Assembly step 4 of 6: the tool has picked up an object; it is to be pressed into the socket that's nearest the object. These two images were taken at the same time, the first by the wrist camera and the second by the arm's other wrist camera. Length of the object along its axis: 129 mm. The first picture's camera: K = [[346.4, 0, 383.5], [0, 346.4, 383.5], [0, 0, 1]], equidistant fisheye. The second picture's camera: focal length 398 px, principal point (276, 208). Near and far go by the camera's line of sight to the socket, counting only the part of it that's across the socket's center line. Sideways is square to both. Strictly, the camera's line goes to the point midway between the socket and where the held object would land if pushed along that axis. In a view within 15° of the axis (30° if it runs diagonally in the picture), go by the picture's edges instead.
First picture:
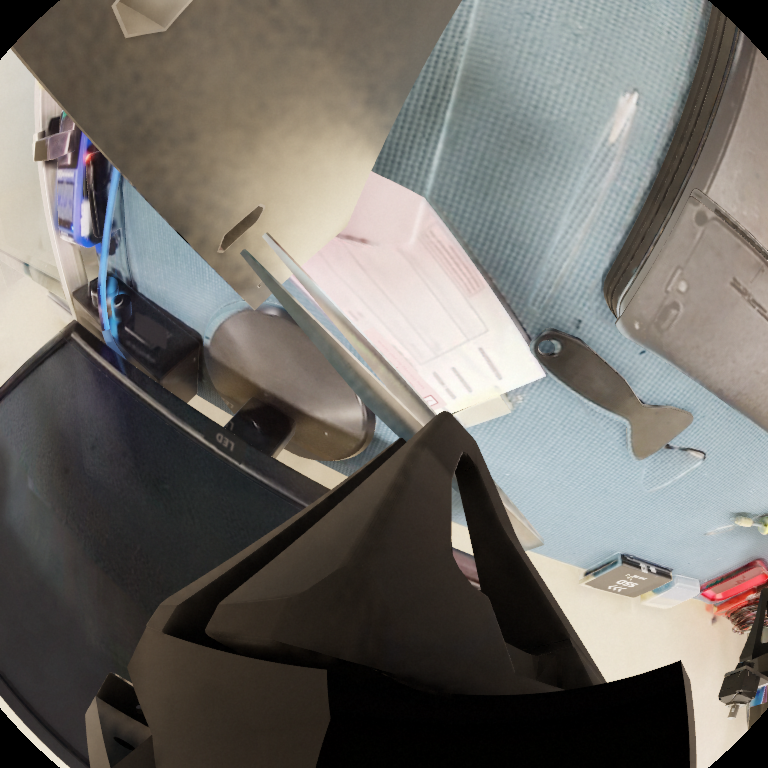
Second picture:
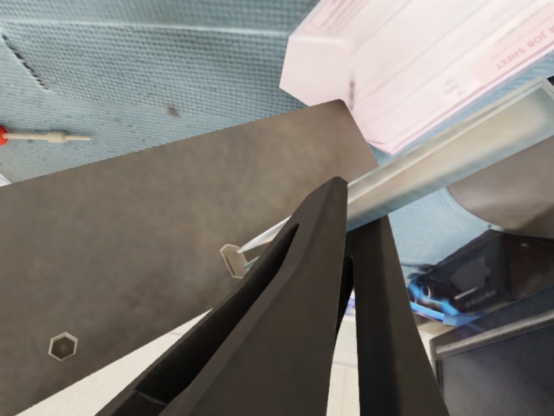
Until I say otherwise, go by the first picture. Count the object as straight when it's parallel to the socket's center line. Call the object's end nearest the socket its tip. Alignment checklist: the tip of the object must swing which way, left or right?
left

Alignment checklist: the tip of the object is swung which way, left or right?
right

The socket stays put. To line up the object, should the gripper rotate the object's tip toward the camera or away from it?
Rotate the tip 3° toward the camera.

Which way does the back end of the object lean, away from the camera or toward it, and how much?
Toward the camera, 3 degrees.
